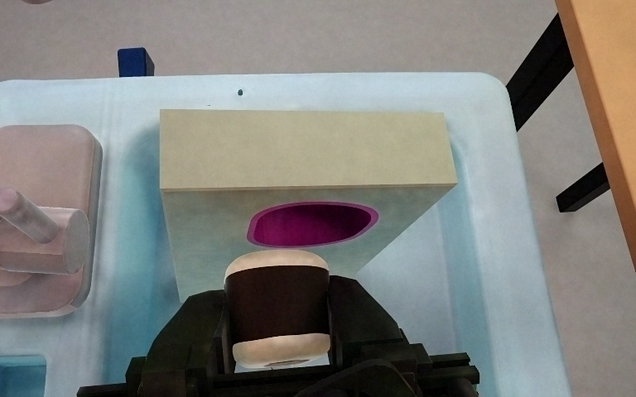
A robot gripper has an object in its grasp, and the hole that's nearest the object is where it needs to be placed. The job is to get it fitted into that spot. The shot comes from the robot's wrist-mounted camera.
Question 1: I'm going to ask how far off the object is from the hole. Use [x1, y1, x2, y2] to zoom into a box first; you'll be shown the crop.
[140, 77, 460, 397]
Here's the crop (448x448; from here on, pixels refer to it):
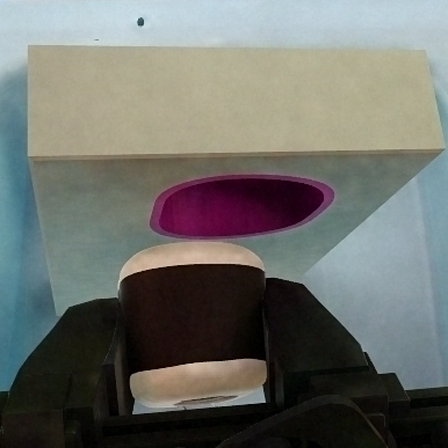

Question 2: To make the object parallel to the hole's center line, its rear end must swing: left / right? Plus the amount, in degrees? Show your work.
Leading end at [185, 255]
30 mm back along its center line: [196, 384]
If it were straight, that would be at [195, 385]
The difference has a component of 1.5 px right
At about 4.47 px/mm, that's 1.5 / 4.47 = 0.3 mm
Its rear end leans asin(0.3 / 30) = 1° that way, so its leading end points left
Answer: 1° left

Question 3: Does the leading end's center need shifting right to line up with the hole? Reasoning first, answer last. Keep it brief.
Leading end at [185, 255], hole at [238, 210]
Gap along the axis ≈ 8.3 mm
Pushed straight in, it lands at [183, 222]
Its miss has a component of 55.8 px left
Scale that way ≈ 4.2 px/mm
Offset = 55.8 / 4.2 = 13.3 mm
Answer: Yes

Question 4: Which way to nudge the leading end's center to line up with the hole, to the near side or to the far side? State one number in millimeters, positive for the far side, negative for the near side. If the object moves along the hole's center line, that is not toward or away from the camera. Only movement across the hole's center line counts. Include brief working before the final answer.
Leading end at [185, 255], hole at [238, 210]
Gap along the axis ≈ 8.3 mm
Pushed straight in, it lands at [183, 222]
Its miss has a component of 7.1 px to the far side
Scale that way ≈ 1.22 px/mm
Offset = 7.1 / 1.22 = 5.8 mm
Answer: -5.8

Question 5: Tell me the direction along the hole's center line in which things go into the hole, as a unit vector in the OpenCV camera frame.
[-0.10, -0.93, 0.34]
